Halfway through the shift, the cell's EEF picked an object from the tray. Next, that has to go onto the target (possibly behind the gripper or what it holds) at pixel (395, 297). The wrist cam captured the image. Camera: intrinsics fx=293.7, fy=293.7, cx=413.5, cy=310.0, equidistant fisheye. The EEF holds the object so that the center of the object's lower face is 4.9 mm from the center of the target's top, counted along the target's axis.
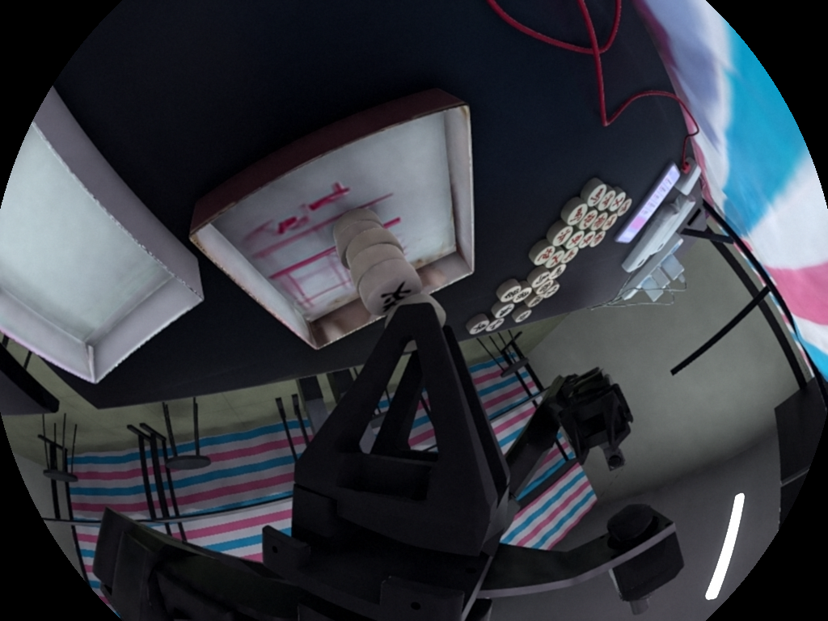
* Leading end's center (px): [409, 315]
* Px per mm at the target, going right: 2.3
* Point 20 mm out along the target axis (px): [414, 335]
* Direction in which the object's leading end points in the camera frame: [-0.54, -0.64, 0.54]
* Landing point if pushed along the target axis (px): [405, 307]

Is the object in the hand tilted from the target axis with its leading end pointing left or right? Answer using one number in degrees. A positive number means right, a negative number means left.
-10

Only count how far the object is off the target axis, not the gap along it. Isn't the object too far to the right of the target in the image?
Yes

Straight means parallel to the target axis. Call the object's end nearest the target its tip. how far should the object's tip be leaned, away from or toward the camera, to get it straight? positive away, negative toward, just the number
-5°

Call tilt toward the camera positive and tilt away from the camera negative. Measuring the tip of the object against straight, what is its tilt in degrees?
-5°

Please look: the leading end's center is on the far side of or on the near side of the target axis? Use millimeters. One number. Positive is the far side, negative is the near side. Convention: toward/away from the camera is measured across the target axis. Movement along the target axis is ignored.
11.0

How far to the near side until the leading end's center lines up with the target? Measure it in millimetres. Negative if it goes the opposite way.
11.0
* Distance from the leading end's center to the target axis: 11.2 mm
